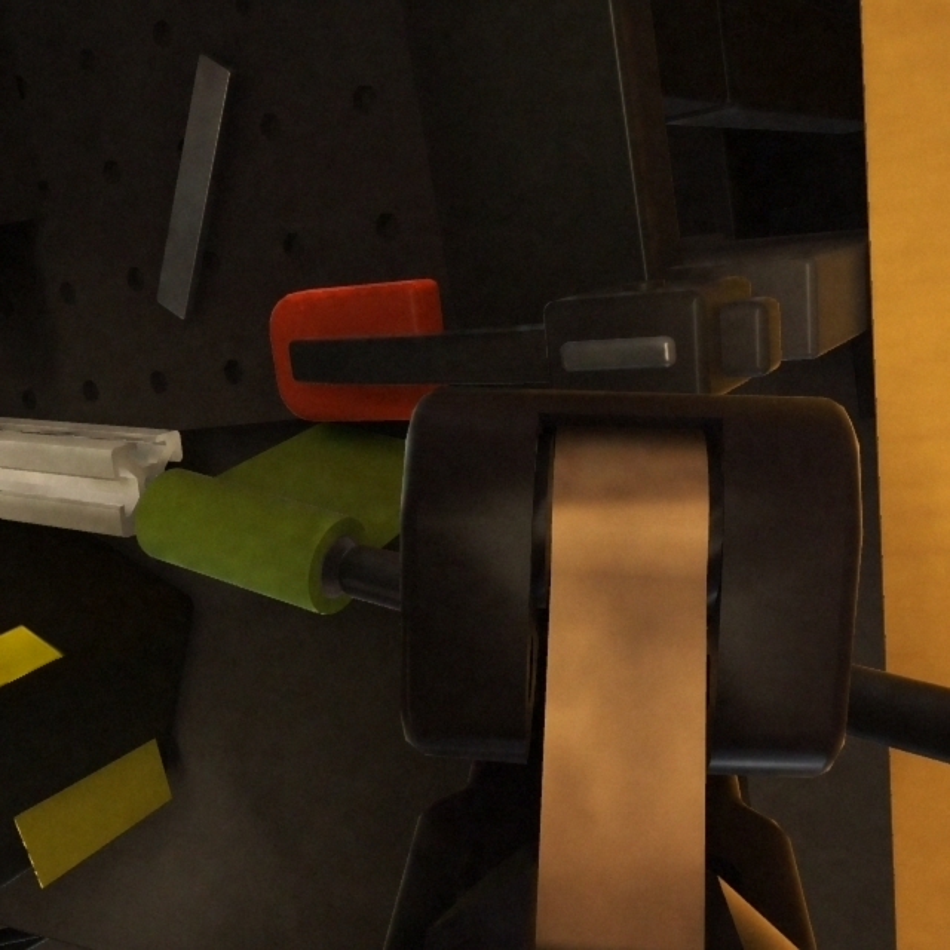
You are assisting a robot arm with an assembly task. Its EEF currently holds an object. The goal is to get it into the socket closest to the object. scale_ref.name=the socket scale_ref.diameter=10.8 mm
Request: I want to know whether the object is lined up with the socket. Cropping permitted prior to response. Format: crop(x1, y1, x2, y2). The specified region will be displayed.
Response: crop(270, 500, 420, 650)
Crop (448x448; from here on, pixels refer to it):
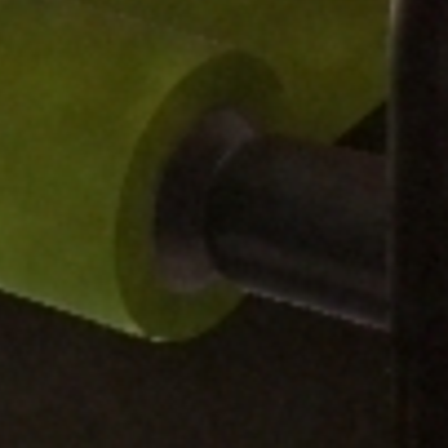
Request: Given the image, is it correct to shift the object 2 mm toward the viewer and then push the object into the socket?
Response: No. Swing the object's rear end 2° toward the bottom of the picture and 5° away from the viewer, pivoting on its leading end. Then make that move, and push it straight in.
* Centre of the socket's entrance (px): (207, 196)
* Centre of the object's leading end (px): (232, 202)
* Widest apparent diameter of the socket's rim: 177 px
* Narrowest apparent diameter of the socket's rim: 96 px
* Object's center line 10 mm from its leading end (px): (359, 236)
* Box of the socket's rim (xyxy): [152, 111, 259, 281]
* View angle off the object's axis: 53°
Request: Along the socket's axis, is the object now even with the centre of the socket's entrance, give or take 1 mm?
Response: Yes
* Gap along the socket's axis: 1 mm
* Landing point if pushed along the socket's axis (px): (225, 200)
